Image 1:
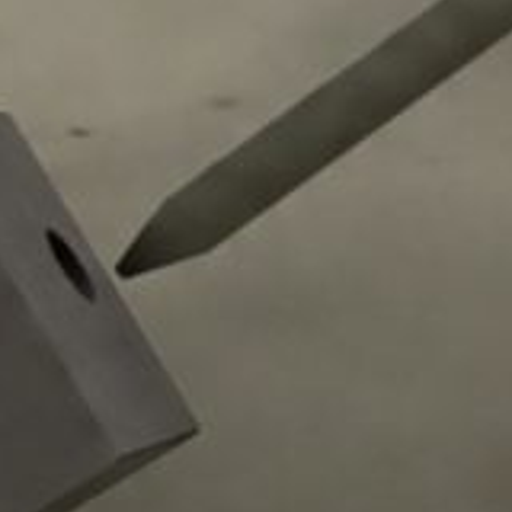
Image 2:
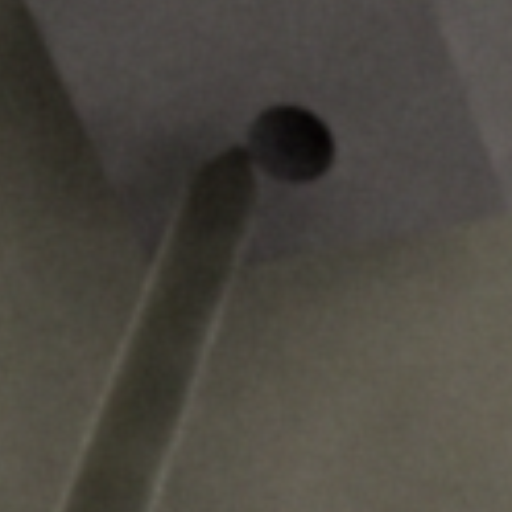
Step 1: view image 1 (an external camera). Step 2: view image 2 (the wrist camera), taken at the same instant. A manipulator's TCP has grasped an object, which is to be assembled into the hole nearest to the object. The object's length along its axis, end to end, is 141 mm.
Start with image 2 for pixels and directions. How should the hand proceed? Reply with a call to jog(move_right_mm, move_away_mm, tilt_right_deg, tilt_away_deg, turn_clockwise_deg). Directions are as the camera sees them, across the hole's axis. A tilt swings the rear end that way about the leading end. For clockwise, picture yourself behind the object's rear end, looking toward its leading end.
jog(3.1, -0.3, -2, 4, 0)
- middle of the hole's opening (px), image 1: [71, 265]
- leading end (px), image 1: [119, 273]
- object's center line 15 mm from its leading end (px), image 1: [292, 148]
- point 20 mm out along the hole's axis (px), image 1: [312, 118]
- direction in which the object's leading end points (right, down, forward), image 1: [-0.81, 0.59, -0.01]
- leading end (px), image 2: [238, 152]
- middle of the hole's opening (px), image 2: [290, 144]
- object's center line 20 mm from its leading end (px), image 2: [181, 305]
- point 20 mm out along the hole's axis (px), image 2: [219, 306]
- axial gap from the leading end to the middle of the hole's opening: 0.003 m
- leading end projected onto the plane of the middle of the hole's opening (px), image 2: [248, 129]
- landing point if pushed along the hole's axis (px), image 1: [82, 296]
